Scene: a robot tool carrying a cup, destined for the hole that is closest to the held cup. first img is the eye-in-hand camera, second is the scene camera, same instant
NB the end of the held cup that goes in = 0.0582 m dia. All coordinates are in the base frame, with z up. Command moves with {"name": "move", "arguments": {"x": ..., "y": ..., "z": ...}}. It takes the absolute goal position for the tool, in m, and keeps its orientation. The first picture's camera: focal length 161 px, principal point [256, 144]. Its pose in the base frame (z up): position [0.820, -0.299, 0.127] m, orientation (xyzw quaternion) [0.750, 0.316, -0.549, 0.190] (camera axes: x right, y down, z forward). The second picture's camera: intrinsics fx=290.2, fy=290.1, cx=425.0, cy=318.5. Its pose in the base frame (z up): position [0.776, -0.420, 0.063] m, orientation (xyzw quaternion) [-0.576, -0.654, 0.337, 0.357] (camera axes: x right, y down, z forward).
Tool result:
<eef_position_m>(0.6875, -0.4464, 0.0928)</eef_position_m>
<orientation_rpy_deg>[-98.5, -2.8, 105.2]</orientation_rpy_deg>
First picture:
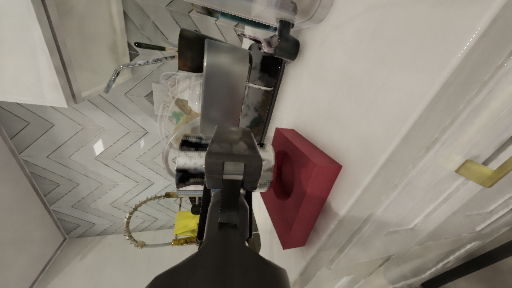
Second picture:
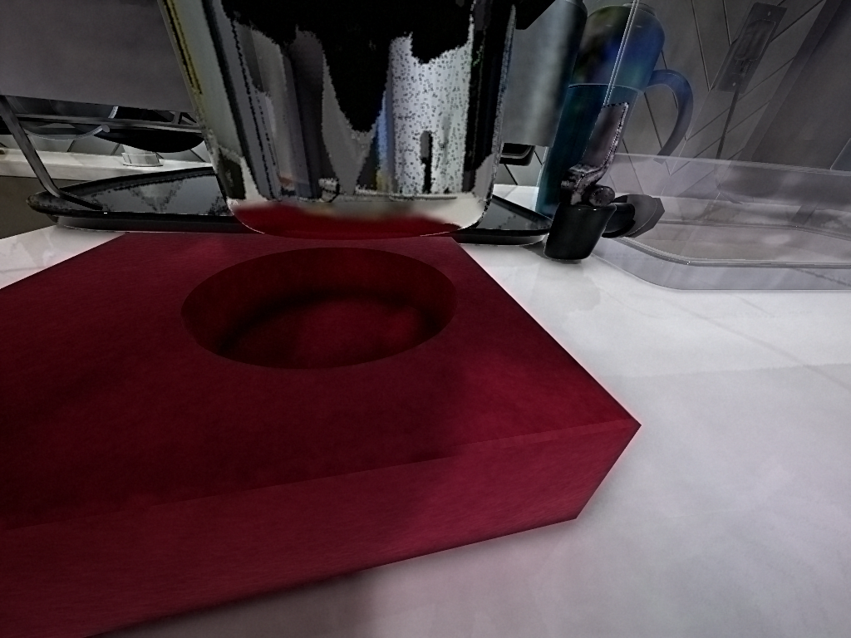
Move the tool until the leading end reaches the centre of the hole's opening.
{"name": "move", "arguments": {"x": 0.6925, "y": -0.4544, "z": 0.0772}}

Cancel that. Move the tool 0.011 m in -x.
{"name": "move", "arguments": {"x": 0.6765, "y": -0.4464, "z": 0.0928}}
